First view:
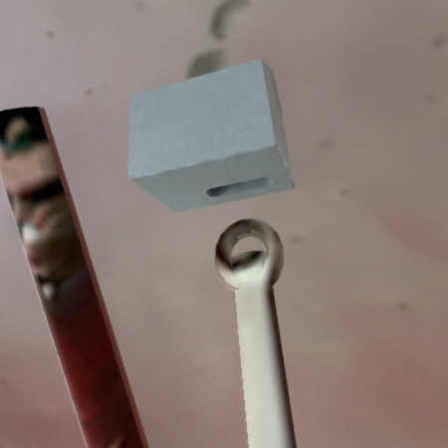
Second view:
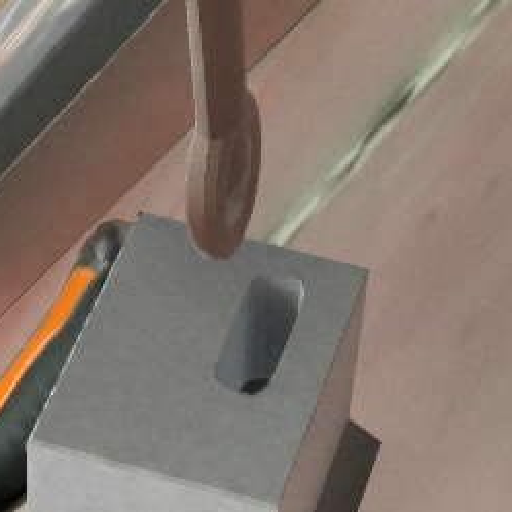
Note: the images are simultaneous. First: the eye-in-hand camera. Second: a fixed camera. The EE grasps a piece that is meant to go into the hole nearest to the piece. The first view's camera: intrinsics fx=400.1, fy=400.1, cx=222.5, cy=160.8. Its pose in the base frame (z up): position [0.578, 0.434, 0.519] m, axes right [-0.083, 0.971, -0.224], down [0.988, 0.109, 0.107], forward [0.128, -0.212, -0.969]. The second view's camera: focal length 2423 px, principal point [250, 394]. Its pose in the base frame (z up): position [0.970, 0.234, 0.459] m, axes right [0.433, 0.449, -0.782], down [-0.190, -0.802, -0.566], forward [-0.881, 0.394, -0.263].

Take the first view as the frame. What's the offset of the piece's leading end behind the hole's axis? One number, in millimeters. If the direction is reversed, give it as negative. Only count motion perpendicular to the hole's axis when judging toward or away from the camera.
-7

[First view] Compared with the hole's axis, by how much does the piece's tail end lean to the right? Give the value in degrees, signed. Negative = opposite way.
0.0

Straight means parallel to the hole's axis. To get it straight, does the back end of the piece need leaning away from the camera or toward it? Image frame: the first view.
Away from the camera

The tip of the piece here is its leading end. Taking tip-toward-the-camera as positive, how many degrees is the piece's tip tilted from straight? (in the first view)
-7.1 degrees
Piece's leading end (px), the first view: [243, 218]
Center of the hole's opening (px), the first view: [239, 187]
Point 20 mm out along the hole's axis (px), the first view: [244, 233]
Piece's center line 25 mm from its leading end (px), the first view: [250, 282]
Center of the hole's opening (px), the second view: [259, 331]
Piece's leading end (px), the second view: [228, 245]
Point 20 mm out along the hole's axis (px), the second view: [268, 246]
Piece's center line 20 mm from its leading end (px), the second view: [222, 150]
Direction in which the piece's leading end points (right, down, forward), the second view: [0.04, 0.72, 0.70]
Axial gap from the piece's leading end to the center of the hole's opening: 16 mm
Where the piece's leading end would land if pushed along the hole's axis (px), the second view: [223, 314]
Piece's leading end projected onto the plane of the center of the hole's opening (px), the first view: [238, 180]

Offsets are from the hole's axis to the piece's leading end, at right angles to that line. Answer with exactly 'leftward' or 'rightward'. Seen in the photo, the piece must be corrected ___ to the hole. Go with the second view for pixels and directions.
rightward

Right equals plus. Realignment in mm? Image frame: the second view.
6 mm
